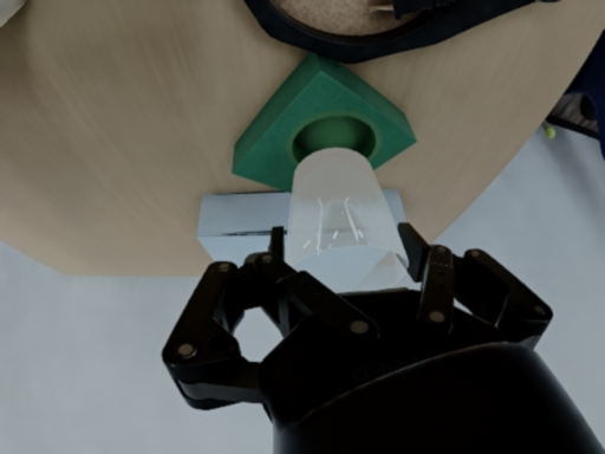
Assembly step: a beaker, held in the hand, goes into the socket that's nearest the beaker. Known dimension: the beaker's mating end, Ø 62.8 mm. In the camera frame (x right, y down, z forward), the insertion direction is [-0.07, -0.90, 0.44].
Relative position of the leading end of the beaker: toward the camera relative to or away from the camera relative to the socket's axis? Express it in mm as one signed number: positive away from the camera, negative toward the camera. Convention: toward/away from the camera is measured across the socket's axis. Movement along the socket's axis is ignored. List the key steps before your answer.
Leading end at (333, 178), socket at (334, 147)
Gap along the axis ≈ 24.5 mm
Pushed straight in, it lands at (329, 154)
Its miss has a component of 6.2 px away from the camera
Scale that way ≈ 0.82 px/mm
Offset = 6.2 / 0.82 = 7.6 mm
Answer: 7.6

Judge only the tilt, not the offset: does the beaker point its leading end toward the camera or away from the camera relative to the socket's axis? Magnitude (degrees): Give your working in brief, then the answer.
If it were straight, the beaker would be seen about 55° from end-on
It's seen about 45° from end-on
Its tail end leans 55 - 45 = 10° toward the camera, so its leading end points away from the camera
Answer: Away, 10°

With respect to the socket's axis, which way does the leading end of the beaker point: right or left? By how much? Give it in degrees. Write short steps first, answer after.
Leading end at (333, 178)
50 mm back along its center line: (341, 234)
If it were straight, that would be at (342, 240)
The difference has a component of 0.2 px left
At about 1.53 px/mm, that's 0.2 / 1.53 = 0.1 mm
Its tail end leans asin(0.1 / 50) = 0° that way
Answer: 0°

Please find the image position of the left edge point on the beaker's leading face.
(294, 185)
